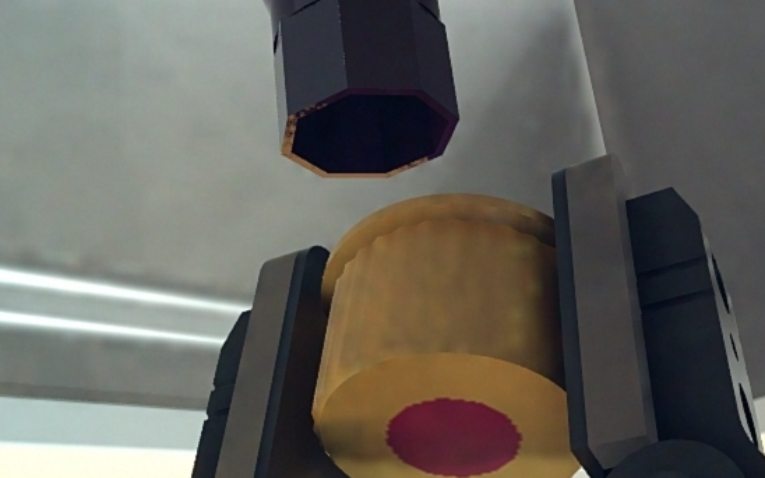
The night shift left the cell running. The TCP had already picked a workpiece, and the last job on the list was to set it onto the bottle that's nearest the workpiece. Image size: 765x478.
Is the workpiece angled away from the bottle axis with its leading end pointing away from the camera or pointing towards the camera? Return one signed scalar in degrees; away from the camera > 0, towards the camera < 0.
23

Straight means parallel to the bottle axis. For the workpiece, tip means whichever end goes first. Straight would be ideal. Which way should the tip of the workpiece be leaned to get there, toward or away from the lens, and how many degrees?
Toward the lens, 23°

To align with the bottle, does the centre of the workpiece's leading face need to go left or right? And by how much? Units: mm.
left, 9.2 mm

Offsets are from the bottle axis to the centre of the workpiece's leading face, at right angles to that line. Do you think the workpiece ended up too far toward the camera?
Yes

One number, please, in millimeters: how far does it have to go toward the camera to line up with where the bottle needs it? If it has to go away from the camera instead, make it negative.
-13.3 mm

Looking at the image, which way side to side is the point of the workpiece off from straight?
Right

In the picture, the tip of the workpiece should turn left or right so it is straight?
left
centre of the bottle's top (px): (369, 136)
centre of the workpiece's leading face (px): (461, 299)
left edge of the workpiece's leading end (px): (324, 300)
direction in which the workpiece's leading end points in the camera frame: [0.08, -0.72, 0.69]
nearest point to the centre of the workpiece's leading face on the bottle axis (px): (392, 343)
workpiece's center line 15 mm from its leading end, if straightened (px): (478, 423)
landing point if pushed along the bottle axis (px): (429, 76)
